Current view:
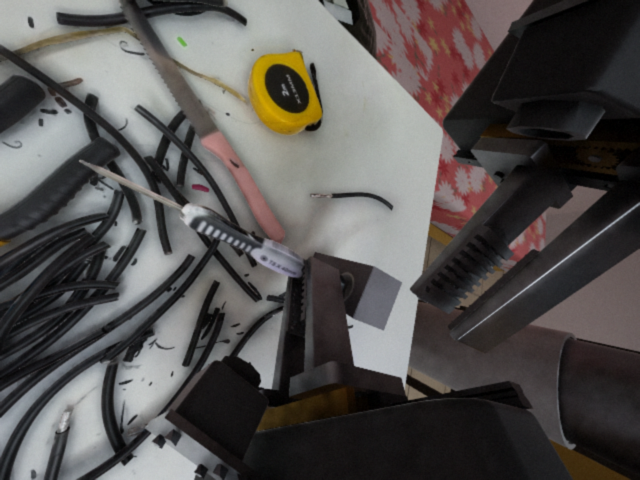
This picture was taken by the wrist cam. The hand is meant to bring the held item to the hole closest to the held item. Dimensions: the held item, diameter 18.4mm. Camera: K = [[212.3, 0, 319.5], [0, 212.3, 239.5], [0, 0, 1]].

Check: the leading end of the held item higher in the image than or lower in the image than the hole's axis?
lower
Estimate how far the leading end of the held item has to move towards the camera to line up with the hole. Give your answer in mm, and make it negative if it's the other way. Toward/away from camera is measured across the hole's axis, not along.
-1.6
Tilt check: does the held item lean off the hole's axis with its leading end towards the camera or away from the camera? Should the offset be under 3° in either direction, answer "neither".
neither
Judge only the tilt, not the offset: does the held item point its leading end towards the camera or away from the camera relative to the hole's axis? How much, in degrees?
1° towards
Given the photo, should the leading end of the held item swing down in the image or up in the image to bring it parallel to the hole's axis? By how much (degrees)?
1° up
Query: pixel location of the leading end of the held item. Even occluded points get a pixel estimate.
(337, 287)
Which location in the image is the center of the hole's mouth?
(342, 287)
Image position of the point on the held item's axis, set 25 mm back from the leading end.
(308, 273)
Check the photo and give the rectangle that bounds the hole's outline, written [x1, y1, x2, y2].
[333, 274, 352, 300]
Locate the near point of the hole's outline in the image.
(350, 290)
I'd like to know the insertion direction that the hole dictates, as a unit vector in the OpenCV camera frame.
[0.78, 0.44, 0.44]
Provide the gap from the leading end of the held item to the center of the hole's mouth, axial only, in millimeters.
5.3
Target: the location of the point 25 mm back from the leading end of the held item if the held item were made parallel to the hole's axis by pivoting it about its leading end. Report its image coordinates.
(308, 274)
